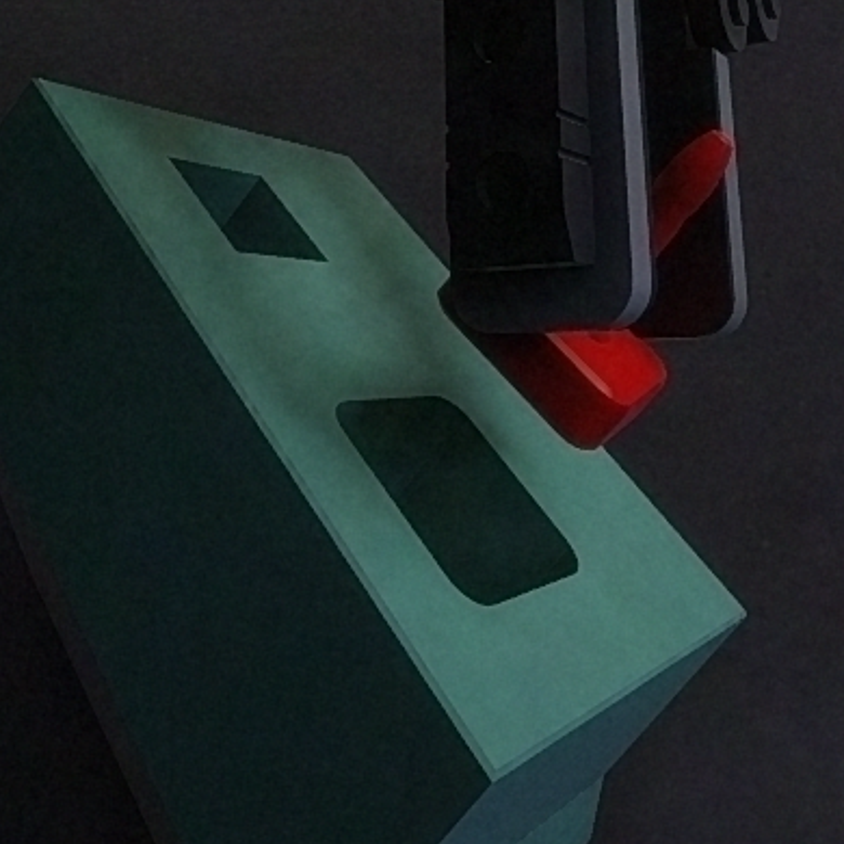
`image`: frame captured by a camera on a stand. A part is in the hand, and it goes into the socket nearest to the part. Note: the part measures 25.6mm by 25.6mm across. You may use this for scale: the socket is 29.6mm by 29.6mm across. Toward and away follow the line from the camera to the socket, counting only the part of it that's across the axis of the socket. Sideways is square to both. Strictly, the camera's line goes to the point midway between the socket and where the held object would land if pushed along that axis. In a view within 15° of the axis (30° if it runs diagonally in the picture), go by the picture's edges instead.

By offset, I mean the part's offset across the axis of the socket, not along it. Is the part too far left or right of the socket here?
left
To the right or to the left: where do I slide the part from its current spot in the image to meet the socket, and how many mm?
To the right, 3 mm
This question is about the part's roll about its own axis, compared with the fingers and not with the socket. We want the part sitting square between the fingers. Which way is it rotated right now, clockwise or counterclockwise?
Right now it's rotated counterclockwise, by 12°.
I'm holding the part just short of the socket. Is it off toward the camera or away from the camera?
It's off away from the camera.
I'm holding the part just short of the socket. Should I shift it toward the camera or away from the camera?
I should shift it toward the camera.
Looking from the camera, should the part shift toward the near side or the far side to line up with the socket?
Near side
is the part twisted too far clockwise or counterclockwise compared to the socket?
counterclockwise
